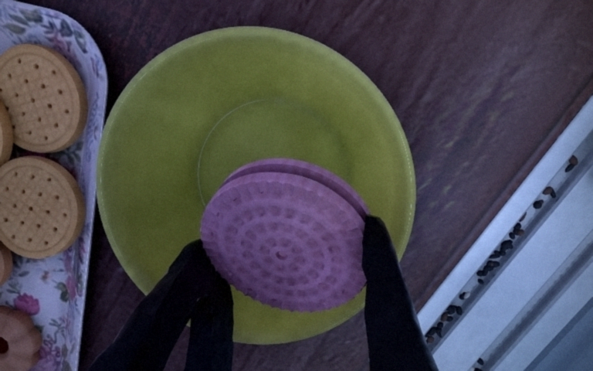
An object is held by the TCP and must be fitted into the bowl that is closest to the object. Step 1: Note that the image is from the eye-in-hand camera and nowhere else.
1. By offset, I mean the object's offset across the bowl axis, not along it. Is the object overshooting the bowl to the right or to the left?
right
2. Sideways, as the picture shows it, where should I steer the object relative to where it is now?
Further left
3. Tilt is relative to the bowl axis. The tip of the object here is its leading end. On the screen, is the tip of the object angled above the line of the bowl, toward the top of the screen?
Yes
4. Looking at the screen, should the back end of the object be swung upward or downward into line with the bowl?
upward
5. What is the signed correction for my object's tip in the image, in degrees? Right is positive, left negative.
-8°
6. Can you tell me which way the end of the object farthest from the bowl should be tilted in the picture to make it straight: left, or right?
Right
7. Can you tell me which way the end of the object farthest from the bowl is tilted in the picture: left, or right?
Left
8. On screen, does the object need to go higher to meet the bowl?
Yes
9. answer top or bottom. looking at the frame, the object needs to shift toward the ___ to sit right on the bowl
top
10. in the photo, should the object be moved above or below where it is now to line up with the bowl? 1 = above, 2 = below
1
